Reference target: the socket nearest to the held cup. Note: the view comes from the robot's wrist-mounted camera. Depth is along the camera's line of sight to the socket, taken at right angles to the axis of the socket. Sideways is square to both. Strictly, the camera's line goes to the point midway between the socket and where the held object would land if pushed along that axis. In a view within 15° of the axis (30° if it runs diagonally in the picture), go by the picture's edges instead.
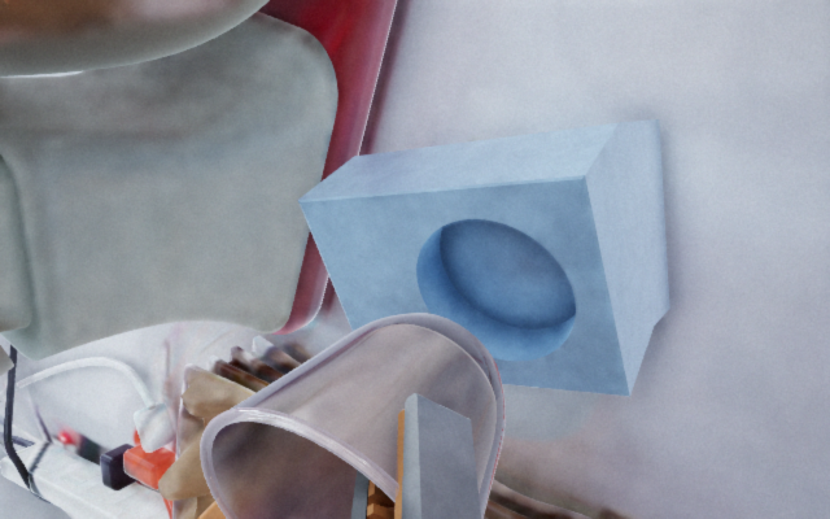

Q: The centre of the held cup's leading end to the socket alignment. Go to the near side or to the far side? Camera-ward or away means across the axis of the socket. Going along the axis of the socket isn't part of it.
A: near side
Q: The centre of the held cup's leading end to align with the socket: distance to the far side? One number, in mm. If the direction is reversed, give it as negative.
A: -5
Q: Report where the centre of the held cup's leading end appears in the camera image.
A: (441, 366)
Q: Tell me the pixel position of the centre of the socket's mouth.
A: (491, 293)
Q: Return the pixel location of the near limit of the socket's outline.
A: (530, 237)
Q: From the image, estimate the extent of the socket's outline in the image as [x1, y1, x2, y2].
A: [416, 219, 575, 361]
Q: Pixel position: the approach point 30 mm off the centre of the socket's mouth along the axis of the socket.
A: (453, 350)
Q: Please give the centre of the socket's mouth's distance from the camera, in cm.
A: 21.9 cm
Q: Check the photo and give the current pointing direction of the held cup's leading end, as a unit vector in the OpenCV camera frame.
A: [0.48, -0.51, 0.72]
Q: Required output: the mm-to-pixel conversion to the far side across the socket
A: 2.3
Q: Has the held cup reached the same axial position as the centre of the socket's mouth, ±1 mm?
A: no
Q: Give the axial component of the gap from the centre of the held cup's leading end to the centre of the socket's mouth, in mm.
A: 33 mm
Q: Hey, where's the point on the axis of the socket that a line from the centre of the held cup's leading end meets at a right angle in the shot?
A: (449, 357)
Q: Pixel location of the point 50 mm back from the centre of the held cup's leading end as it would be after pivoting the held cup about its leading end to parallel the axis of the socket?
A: (352, 497)
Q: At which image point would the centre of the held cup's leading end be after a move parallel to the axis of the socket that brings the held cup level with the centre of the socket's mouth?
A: (484, 302)
